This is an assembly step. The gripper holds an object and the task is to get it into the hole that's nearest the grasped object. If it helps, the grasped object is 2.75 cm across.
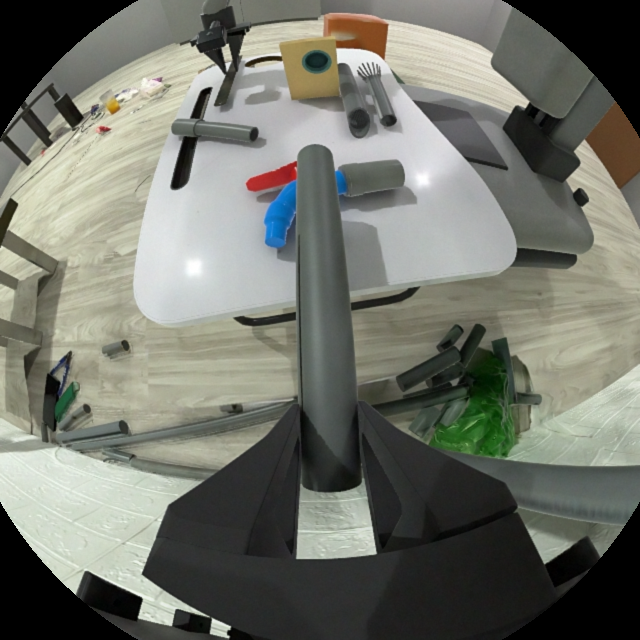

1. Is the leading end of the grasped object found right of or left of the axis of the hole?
Left
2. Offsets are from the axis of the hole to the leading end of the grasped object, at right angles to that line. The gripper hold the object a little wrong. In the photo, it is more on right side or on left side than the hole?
Left side
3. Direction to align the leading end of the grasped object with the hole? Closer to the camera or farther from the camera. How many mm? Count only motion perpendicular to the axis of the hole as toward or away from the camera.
9.8 mm closer
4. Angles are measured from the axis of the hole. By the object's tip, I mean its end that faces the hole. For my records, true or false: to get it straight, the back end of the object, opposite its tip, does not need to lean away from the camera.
False
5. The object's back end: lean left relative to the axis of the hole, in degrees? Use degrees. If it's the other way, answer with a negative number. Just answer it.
-1
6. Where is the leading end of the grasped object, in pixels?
(315, 158)
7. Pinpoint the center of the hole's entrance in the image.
(316, 62)
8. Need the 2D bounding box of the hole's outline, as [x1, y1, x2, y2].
[304, 52, 328, 71]
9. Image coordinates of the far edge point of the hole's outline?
(317, 71)
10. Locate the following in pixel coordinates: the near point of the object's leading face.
(314, 143)
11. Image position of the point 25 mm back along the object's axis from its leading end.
(316, 177)
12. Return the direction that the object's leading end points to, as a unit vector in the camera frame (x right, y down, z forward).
[-0.04, -0.95, 0.32]
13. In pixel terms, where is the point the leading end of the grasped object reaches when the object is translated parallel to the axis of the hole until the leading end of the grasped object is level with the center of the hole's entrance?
(313, 68)
